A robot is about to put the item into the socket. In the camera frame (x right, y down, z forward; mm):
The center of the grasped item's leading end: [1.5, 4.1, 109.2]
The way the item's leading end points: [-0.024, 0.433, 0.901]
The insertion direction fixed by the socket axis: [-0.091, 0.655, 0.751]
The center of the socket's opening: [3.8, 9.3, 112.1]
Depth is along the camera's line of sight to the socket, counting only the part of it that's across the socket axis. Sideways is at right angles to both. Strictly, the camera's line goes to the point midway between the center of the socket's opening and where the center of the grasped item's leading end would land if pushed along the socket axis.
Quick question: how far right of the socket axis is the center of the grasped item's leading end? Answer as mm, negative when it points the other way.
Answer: -3
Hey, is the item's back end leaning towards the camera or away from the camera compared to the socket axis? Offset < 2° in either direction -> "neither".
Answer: Towards
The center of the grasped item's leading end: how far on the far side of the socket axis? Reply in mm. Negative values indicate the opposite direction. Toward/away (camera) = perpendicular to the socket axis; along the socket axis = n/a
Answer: 1
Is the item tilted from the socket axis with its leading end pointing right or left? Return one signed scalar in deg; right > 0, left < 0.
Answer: 1
